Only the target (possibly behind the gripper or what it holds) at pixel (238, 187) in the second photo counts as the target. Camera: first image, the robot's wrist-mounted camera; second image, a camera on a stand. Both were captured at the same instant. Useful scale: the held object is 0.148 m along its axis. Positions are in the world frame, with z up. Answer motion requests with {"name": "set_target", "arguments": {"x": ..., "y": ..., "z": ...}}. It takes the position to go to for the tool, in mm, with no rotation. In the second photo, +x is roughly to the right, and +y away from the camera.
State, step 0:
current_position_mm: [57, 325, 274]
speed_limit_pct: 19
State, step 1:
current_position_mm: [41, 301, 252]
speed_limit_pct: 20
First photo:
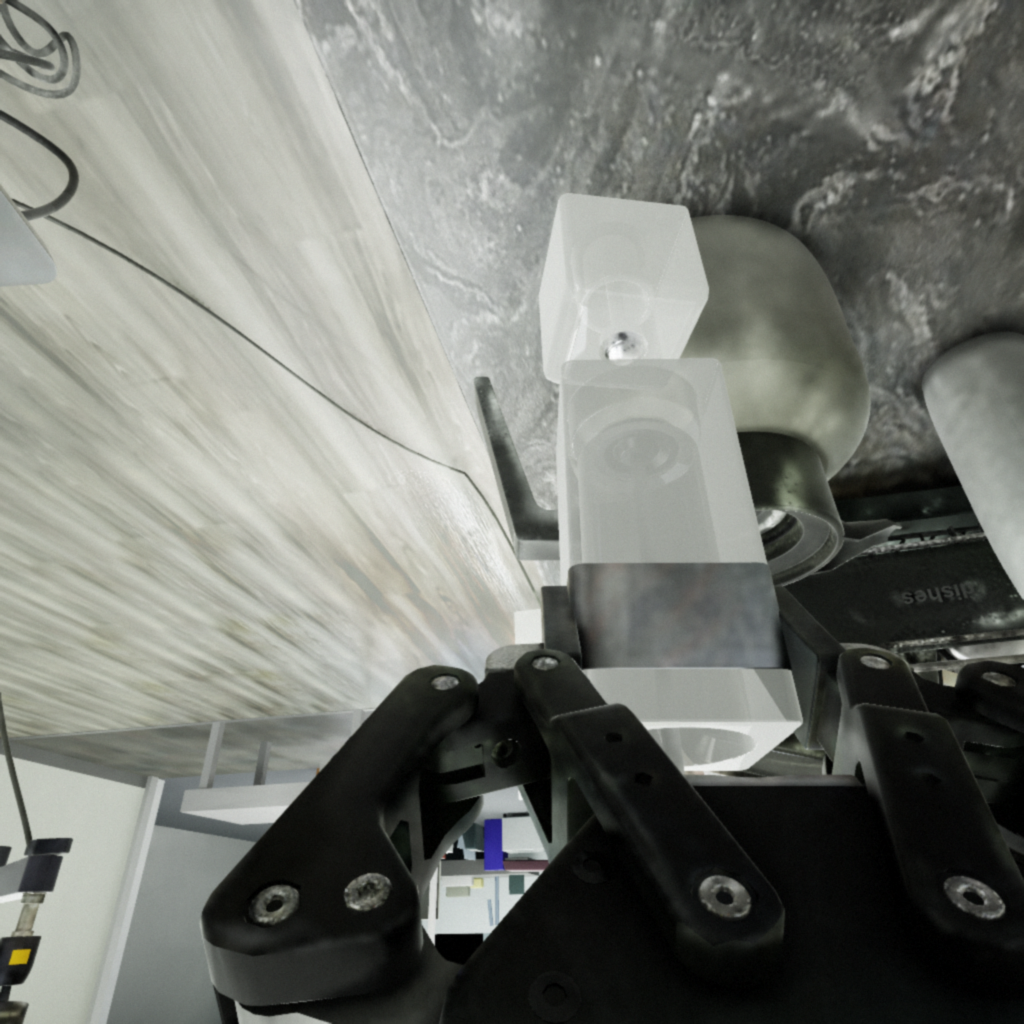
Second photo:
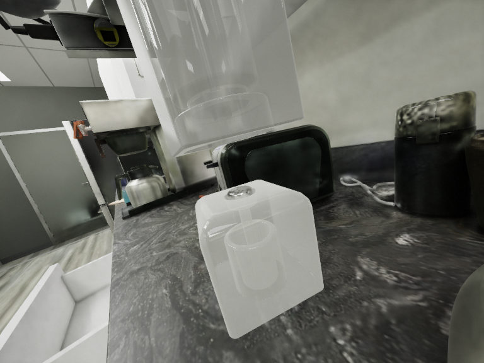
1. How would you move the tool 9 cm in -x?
{"name": "set_target", "arguments": {"x": -49, "y": 301, "z": 252}}
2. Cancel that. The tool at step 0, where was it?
[57, 325, 274]
